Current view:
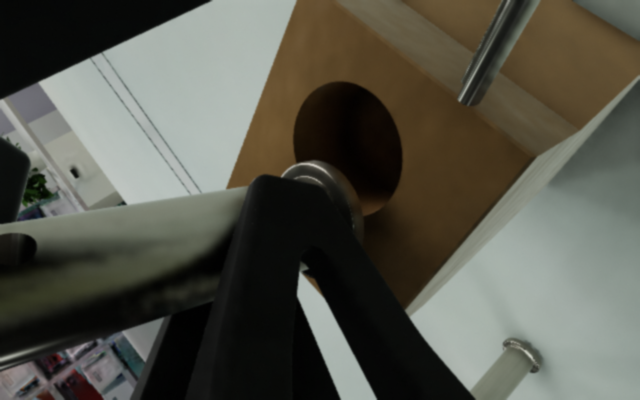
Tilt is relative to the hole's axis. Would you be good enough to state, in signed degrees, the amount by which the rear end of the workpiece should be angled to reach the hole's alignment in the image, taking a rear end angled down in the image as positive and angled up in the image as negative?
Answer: +7.6°
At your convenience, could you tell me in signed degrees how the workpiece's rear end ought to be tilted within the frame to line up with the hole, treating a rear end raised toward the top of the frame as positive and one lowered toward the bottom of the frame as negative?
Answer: -7.6°
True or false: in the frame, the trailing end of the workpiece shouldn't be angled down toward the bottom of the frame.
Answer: False
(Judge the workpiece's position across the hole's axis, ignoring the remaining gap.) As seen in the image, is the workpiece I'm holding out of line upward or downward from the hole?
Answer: downward
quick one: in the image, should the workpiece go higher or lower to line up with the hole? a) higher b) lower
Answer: a
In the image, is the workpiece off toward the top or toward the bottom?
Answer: Bottom
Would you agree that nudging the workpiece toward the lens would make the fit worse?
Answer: No
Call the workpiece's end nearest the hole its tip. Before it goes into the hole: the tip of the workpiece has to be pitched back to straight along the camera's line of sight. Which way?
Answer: Away from the lens
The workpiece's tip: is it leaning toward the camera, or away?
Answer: toward
